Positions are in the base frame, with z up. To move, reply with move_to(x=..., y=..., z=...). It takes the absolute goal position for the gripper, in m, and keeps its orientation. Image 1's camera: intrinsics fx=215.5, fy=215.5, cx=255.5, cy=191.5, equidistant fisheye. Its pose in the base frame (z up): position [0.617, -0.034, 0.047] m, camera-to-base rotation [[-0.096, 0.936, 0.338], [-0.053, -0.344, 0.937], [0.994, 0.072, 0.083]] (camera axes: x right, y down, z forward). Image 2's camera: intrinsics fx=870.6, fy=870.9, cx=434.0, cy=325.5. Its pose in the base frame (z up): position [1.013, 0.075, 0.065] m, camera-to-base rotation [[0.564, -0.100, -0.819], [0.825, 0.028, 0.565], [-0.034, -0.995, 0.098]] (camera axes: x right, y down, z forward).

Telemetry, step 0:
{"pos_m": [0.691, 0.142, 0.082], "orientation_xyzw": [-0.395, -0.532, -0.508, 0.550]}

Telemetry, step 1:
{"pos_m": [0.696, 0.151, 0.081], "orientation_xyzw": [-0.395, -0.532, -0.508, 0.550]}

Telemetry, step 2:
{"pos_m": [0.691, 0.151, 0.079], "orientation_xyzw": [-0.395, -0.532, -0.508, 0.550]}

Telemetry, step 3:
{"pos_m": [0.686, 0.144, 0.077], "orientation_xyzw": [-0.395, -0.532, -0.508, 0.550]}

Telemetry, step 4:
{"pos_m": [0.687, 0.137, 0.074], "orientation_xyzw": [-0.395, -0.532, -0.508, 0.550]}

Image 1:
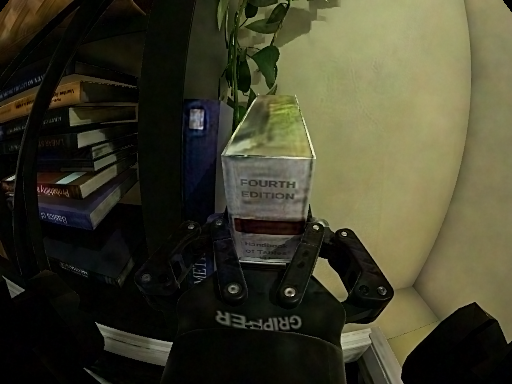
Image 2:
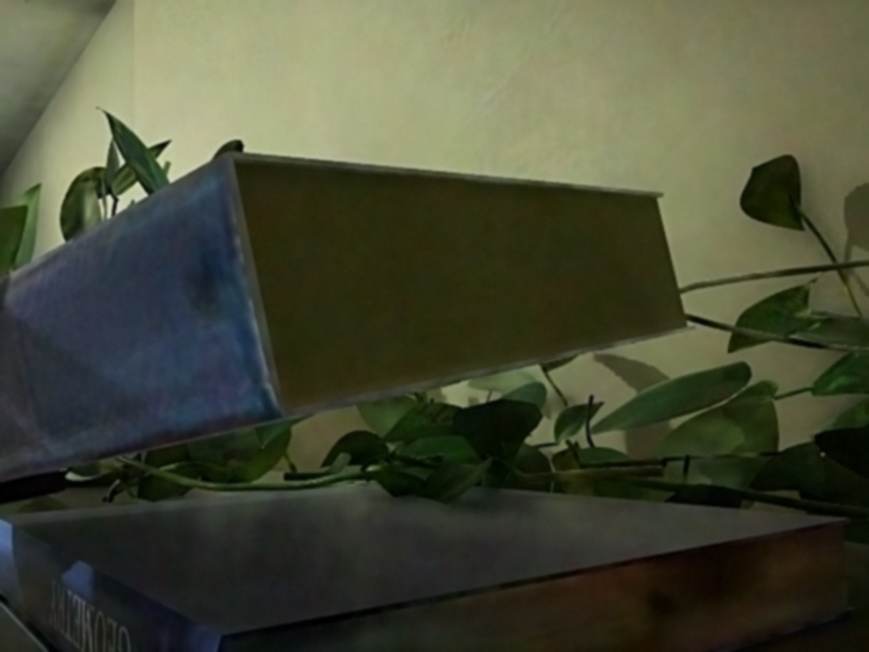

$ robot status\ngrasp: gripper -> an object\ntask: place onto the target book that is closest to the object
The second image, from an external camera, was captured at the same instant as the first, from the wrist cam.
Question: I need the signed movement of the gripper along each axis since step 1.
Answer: [-0.009, -0.014, -0.007]

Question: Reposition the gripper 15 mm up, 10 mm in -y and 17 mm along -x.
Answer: move_to(x=0.670, y=0.127, z=0.089)
